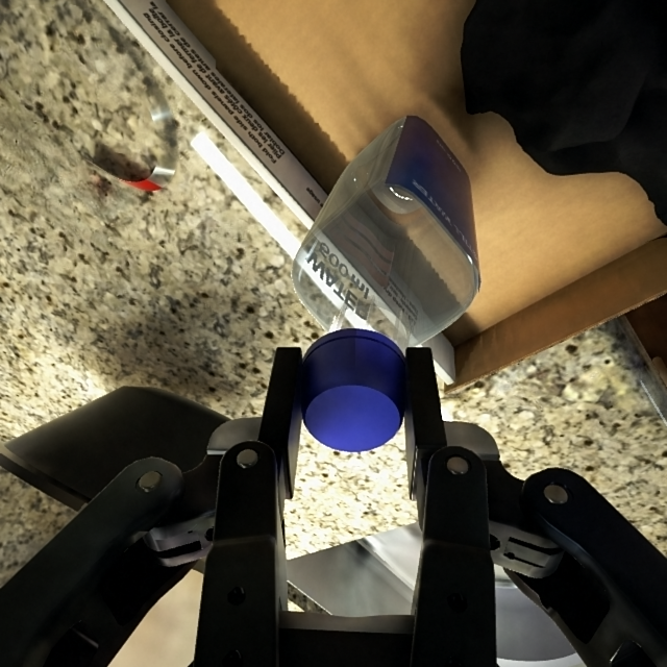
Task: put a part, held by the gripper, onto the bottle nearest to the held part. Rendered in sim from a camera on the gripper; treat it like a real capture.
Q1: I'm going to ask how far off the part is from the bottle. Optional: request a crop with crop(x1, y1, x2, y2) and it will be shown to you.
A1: crop(280, 280, 460, 460)
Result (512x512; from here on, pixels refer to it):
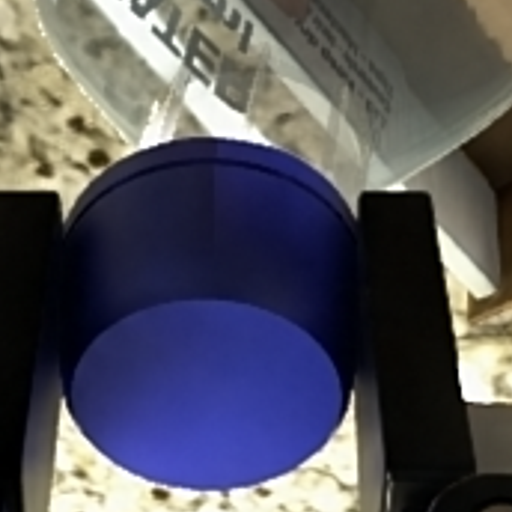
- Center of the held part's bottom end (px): (210, 253)
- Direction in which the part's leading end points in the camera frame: [0.06, -0.58, 0.81]
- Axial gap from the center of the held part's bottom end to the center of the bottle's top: 4.3 mm
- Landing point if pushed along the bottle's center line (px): (216, 228)
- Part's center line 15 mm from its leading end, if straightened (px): (185, 352)
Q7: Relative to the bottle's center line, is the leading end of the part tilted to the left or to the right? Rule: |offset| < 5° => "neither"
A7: Left
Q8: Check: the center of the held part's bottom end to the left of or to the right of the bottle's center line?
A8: Left
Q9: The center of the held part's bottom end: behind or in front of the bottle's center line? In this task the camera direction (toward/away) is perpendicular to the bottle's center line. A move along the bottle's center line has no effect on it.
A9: Behind
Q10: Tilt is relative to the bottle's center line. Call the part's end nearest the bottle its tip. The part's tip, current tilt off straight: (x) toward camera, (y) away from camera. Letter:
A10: y
